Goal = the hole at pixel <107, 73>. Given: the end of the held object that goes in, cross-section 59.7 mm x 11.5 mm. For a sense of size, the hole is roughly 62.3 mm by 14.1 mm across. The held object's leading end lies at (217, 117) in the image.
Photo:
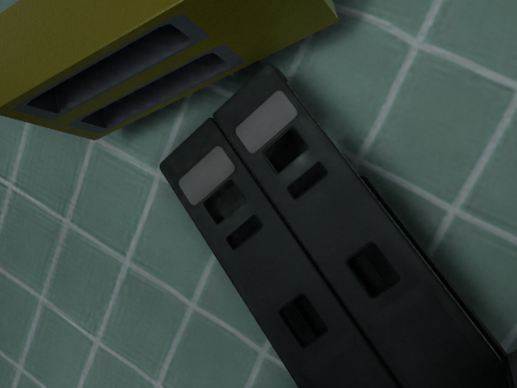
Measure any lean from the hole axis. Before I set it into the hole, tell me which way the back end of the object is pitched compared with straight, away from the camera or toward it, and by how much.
Toward the camera by 5°
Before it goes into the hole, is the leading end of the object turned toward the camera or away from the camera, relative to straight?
away
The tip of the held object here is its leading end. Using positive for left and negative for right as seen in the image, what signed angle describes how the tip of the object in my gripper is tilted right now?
20°
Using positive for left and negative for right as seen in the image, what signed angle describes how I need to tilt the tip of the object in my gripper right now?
-20°
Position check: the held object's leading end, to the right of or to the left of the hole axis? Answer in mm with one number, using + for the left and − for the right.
-34.2
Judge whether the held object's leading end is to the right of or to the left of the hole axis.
right
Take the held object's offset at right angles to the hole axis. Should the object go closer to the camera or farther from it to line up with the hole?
Closer
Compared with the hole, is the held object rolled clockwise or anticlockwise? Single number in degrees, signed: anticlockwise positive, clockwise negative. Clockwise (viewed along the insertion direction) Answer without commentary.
0
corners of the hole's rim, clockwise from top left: (24, 103), (167, 22), (196, 41), (59, 114)
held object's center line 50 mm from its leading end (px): (291, 223)
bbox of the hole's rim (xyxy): [24, 22, 196, 114]
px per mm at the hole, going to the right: 3.2
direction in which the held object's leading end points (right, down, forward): [-0.57, -0.78, 0.26]
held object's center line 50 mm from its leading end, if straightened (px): (246, 244)
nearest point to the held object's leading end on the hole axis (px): (113, 107)
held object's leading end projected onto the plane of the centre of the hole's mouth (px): (210, 88)
